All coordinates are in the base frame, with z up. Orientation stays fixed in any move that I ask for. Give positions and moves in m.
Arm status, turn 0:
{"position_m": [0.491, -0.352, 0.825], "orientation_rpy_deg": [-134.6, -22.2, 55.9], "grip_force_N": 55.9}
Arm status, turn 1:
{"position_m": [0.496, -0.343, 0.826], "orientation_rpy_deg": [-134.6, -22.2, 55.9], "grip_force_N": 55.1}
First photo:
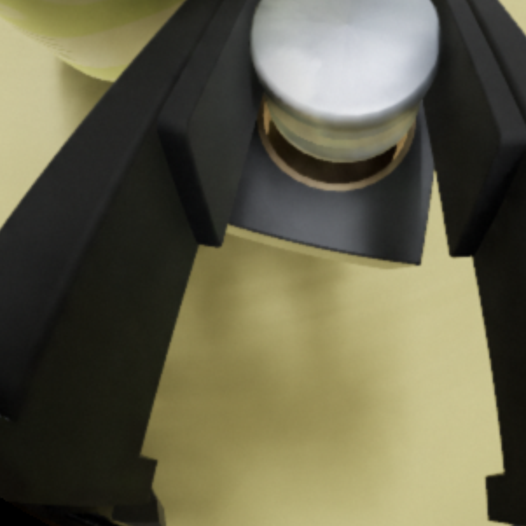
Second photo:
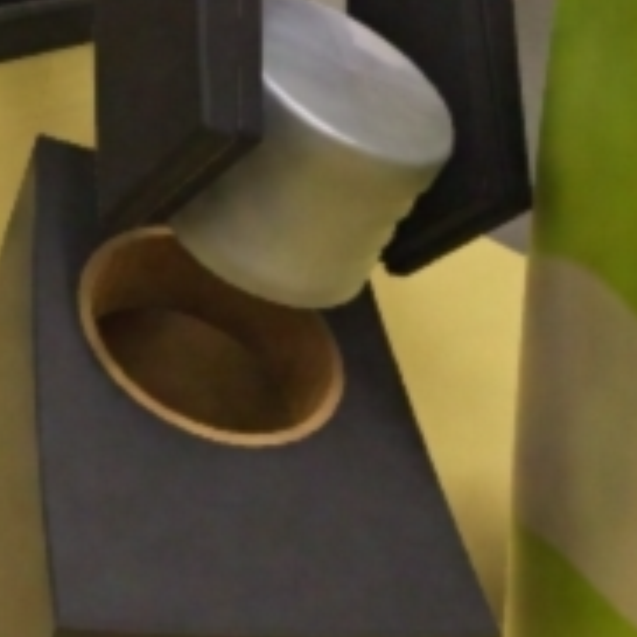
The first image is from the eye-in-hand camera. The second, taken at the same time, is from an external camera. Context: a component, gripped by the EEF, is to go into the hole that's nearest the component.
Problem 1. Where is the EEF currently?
[0.496, -0.343, 0.826]
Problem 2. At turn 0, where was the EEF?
[0.491, -0.352, 0.825]
